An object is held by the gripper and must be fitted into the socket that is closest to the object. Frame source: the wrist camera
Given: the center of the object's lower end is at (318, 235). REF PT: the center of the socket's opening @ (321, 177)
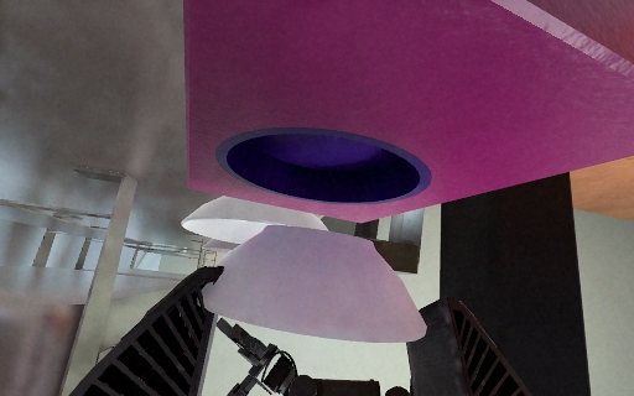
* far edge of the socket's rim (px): (319, 200)
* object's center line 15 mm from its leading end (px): (311, 281)
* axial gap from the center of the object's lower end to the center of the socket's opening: 19.2 mm
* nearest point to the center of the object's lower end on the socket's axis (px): (315, 233)
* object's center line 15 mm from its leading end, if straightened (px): (313, 281)
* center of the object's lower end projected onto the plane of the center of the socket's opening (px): (325, 180)

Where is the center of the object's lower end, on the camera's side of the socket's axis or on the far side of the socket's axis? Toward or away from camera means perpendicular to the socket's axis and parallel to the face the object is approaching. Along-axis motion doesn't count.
far side

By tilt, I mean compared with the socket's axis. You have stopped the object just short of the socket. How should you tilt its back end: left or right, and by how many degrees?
Right, 2°

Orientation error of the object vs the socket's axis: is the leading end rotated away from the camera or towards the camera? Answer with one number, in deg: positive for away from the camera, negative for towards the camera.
-3
